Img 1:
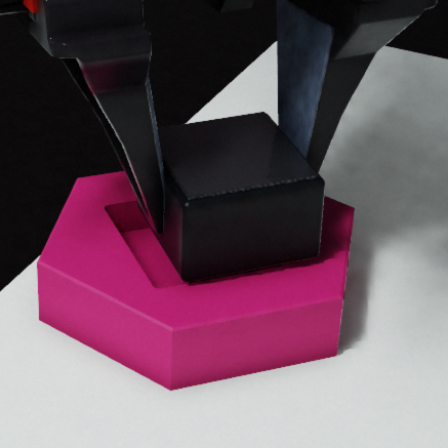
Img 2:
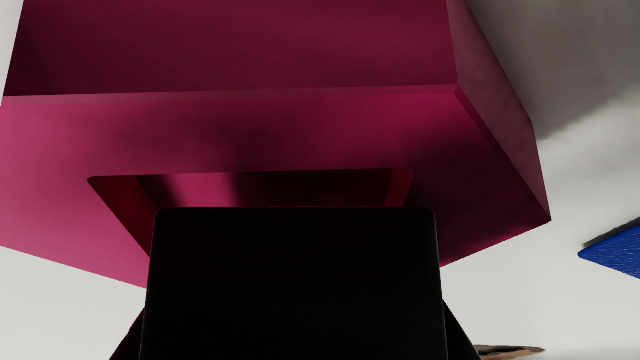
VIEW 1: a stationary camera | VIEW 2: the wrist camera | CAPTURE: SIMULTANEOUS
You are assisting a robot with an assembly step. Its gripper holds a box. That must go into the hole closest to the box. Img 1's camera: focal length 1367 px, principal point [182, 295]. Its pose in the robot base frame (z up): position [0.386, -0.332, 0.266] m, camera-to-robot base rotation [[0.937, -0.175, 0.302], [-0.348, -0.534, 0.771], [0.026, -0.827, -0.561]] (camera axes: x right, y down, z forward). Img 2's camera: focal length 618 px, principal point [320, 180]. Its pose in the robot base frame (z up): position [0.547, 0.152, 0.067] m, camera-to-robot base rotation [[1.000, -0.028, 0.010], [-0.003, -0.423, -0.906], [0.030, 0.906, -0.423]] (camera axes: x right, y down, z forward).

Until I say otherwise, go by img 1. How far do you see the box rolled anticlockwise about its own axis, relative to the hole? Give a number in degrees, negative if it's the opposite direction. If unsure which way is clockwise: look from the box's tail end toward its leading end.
-1

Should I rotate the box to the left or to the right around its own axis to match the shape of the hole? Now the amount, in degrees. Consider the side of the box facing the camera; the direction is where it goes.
1 degree right

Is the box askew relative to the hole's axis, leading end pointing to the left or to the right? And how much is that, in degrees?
1 degree right

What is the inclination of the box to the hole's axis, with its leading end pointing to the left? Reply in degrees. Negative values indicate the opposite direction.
-1

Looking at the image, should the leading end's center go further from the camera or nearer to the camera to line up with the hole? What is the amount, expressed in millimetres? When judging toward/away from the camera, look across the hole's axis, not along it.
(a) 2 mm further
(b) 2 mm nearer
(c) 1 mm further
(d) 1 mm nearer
a

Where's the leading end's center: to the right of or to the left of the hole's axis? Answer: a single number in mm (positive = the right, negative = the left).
8

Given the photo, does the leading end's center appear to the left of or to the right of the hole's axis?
Right

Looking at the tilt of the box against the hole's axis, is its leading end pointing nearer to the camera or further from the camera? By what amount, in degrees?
1 degree further

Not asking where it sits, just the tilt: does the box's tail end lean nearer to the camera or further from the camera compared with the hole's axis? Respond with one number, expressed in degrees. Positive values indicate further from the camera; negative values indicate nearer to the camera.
-1
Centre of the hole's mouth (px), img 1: [201, 232]
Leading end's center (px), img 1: [225, 232]
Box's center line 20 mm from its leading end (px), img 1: [227, 181]
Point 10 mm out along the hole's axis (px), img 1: [202, 207]
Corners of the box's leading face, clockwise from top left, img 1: [135, 207], [263, 185], [320, 259], [183, 285]
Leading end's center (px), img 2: [297, 248]
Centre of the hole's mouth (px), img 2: [264, 231]
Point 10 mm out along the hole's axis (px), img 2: [263, 280]
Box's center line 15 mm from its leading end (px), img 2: [297, 321]
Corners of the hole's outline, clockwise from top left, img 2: [82, 176], [415, 166], [384, 268], [163, 274]
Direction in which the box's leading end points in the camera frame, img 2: [-0.01, -0.91, 0.41]
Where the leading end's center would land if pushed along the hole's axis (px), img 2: [297, 239]
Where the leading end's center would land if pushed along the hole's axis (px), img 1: [225, 237]

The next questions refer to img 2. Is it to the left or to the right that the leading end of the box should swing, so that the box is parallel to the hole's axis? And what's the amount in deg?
1 degree left
